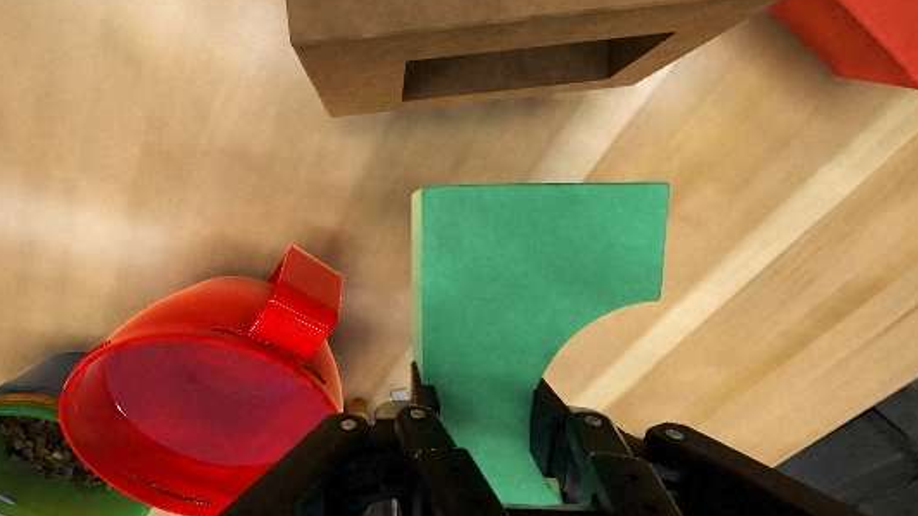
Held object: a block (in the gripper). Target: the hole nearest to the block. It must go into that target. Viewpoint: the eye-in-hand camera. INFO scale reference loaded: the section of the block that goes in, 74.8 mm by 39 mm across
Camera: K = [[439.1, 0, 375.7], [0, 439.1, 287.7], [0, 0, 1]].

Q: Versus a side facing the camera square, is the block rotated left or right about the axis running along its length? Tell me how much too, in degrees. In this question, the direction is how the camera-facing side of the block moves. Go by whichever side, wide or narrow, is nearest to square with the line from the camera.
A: 19° right
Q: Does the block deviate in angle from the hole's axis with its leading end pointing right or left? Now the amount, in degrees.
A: 5° right
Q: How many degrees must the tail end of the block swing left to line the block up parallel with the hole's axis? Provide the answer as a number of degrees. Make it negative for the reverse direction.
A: -5
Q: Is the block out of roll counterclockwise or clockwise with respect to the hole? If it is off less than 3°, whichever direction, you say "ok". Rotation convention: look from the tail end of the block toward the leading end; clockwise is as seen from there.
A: ok
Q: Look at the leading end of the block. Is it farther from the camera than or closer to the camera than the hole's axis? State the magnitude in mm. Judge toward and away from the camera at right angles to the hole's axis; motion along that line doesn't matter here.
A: 2 mm farther
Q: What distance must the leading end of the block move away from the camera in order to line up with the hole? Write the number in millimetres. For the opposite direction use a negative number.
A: -2
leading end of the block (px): (525, 186)
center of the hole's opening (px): (519, 71)
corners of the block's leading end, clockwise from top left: (411, 192), (421, 184), (672, 179), (604, 188)
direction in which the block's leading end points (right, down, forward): [-0.02, -0.99, -0.15]
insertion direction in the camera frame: [-0.09, -0.99, -0.13]
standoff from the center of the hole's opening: 37 mm
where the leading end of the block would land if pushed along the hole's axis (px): (519, 73)
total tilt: 5°
